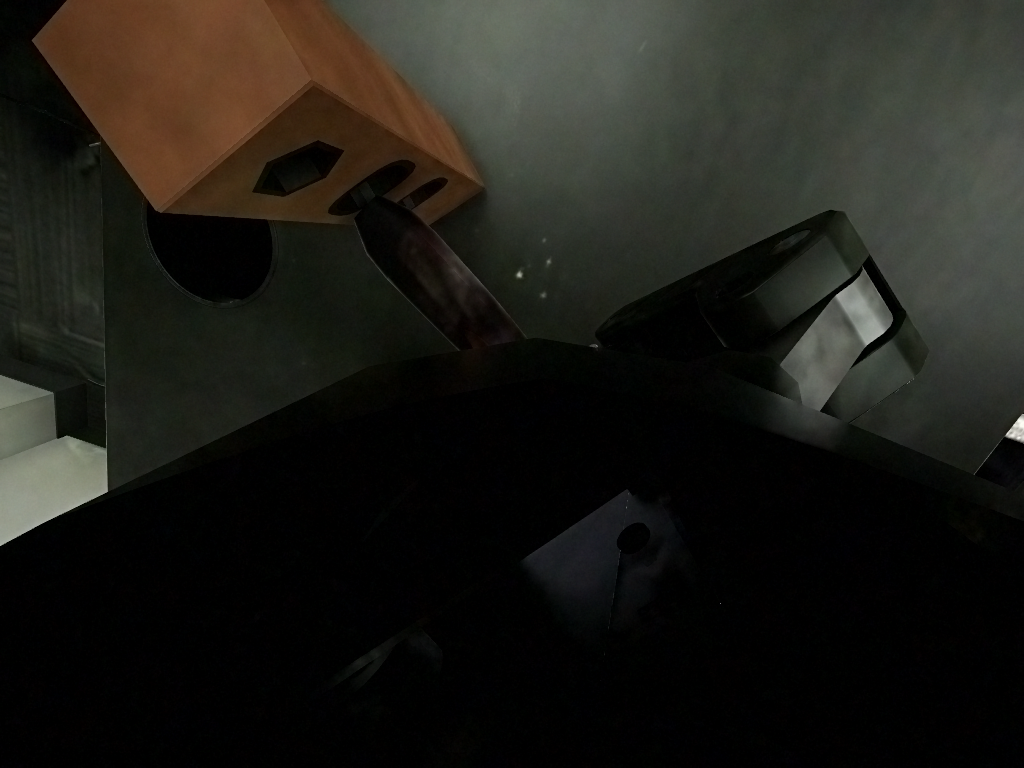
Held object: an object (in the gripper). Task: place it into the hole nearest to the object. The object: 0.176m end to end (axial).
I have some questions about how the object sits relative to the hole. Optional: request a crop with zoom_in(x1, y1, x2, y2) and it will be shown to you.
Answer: zoom_in(190, 150, 540, 500)
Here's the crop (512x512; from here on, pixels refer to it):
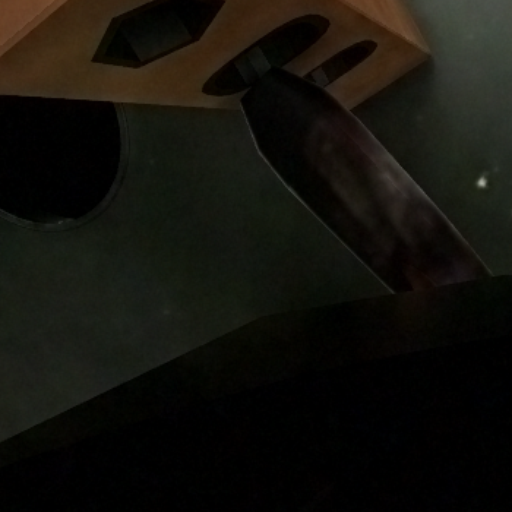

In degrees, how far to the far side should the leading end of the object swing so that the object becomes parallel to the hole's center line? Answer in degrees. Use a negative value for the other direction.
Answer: +8

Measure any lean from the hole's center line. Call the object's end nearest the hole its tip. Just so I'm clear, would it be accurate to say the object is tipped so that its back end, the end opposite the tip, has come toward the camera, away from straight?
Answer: No

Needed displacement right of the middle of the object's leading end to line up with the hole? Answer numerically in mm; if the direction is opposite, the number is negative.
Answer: +4

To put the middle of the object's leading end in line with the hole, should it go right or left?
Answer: right

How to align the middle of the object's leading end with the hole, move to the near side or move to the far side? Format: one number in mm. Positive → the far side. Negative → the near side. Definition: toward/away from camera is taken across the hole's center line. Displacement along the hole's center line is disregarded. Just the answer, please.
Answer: -5

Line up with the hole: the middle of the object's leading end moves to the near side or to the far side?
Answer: near side

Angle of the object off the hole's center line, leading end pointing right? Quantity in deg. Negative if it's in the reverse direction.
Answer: -11

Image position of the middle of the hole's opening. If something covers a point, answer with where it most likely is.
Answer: [267, 57]

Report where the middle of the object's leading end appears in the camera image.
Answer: [257, 82]

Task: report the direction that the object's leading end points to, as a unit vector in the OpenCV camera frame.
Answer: [-0.62, -0.69, -0.37]

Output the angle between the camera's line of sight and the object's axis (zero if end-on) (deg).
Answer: 83°

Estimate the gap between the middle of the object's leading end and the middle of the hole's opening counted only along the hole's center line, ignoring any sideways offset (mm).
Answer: 2 mm

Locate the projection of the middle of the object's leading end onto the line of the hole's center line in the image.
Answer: [272, 66]

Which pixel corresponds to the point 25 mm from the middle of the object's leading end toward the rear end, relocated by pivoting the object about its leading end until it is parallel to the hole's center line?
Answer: [322, 188]

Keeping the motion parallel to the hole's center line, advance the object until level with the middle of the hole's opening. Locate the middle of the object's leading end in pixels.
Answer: [252, 73]

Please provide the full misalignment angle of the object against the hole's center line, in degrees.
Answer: 14°
